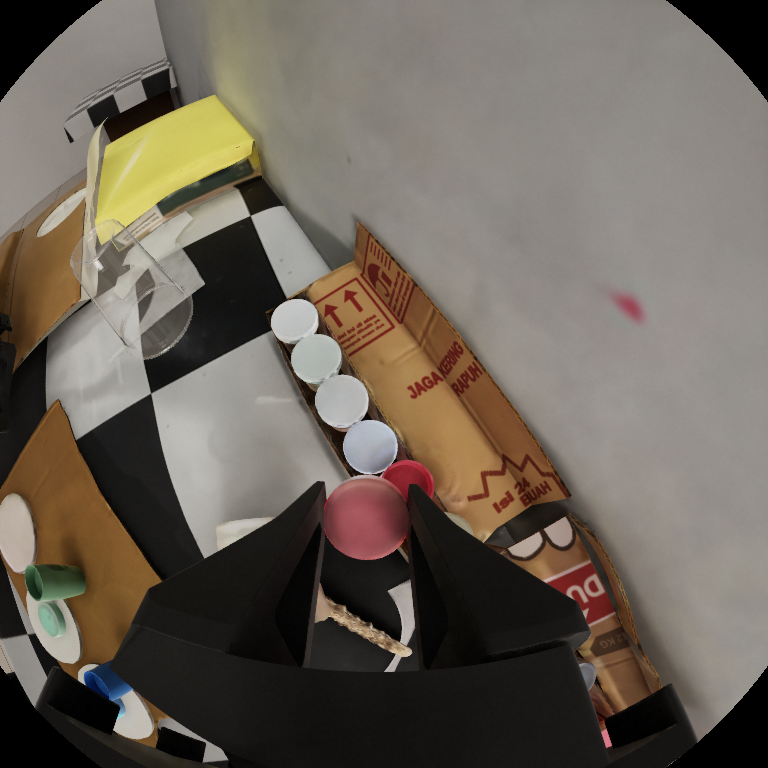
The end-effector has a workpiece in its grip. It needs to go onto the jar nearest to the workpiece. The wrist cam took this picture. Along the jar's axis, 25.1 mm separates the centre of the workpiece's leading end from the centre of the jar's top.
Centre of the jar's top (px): [407, 486]
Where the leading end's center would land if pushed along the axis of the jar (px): [365, 513]
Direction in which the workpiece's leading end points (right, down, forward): [-0.03, 0.14, 0.99]

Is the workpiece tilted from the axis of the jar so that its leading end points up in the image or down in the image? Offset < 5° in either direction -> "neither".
Up

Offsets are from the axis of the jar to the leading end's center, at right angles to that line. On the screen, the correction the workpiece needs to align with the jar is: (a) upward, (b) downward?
(a) upward

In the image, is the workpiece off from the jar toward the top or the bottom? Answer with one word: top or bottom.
bottom
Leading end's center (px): [366, 514]
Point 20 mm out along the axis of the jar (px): [414, 483]
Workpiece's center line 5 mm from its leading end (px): [366, 518]
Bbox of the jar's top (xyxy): [379, 460, 434, 513]
